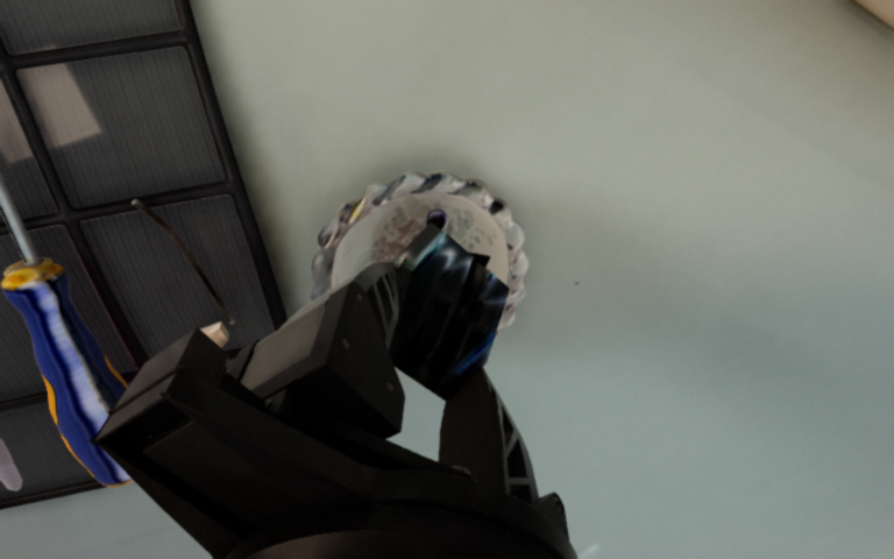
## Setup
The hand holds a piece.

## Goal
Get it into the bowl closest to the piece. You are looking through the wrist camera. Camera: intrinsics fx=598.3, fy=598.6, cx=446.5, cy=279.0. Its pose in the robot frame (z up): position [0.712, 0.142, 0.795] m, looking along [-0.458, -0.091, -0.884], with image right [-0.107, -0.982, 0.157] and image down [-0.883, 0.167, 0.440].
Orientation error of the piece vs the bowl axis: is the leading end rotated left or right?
left

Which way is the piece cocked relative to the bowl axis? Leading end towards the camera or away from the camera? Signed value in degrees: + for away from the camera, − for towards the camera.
+7.1

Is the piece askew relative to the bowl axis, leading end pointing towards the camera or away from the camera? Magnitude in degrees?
away, 7.1°

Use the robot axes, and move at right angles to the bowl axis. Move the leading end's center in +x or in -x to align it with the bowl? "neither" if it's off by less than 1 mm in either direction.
neither

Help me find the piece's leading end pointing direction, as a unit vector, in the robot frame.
[-0.15, 0.21, -0.97]

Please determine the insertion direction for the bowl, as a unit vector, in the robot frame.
[0.00, 0.00, -1.00]
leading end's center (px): [432, 305]
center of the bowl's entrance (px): [422, 281]
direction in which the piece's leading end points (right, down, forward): [-0.34, -0.26, 0.90]
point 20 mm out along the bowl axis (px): [429, 304]
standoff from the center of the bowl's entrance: 0.021 m
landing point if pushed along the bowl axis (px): [425, 280]
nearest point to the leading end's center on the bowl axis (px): [429, 305]
